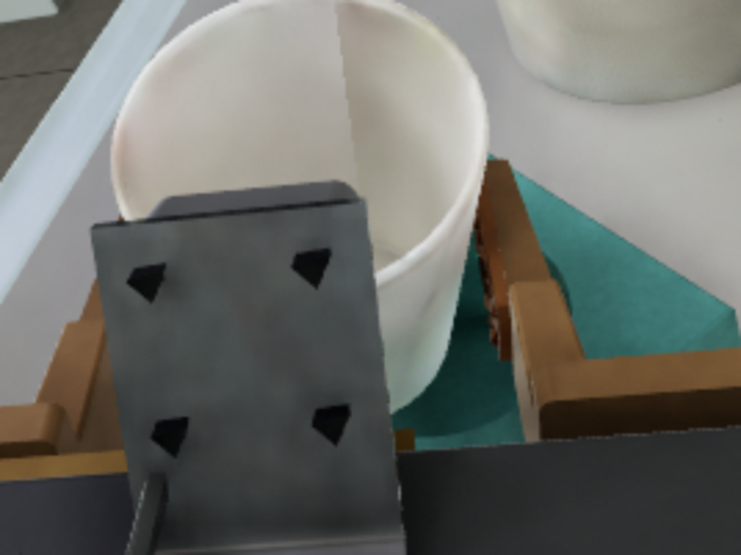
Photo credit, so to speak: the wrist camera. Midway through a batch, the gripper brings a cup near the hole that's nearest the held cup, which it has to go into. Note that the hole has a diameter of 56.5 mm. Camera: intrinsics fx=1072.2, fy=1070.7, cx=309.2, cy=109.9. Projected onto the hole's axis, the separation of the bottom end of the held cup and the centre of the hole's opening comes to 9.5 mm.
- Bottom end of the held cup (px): [348, 325]
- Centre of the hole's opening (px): [442, 324]
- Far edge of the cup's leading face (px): [314, 242]
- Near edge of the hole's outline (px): [495, 420]
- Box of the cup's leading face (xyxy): [249, 235, 450, 425]
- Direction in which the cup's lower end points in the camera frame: [0.14, 0.57, 0.81]
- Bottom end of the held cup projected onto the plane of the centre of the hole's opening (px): [362, 351]
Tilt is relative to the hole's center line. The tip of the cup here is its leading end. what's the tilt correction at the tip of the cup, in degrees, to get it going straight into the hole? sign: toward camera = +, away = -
+20°
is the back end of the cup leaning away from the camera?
no
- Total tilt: 21°
